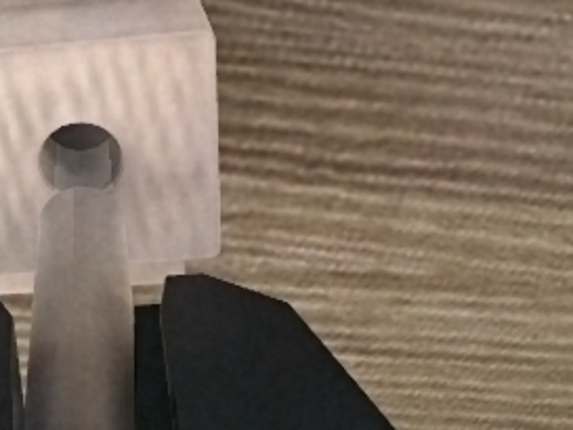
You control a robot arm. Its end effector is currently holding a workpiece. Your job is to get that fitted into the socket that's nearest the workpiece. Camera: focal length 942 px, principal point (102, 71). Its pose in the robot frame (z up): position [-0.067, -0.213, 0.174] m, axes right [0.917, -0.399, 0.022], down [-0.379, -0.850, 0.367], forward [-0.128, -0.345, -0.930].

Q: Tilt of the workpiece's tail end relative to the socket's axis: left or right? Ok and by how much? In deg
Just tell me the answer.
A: 0°

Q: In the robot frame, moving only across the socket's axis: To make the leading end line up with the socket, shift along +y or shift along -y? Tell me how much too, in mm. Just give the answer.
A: 2.3 mm +y

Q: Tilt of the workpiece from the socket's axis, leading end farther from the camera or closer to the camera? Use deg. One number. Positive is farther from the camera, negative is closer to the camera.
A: 0

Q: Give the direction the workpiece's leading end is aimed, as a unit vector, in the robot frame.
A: [0.00, 0.00, -1.00]

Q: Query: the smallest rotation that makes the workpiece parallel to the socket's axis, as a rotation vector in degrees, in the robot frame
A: [0, 0, 0]

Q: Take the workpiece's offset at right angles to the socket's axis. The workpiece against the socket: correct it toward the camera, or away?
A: toward the camera
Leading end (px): (81, 223)
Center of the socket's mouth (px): (81, 162)
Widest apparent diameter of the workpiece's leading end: 86 px
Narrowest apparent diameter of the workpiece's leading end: 75 px
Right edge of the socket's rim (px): (123, 162)
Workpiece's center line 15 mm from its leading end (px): (82, 308)
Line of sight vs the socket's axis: 27°
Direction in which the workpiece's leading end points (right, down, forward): [-0.02, -0.37, 0.93]
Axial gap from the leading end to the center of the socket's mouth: 9.2 mm
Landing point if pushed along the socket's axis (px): (81, 181)
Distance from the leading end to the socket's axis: 2.4 mm
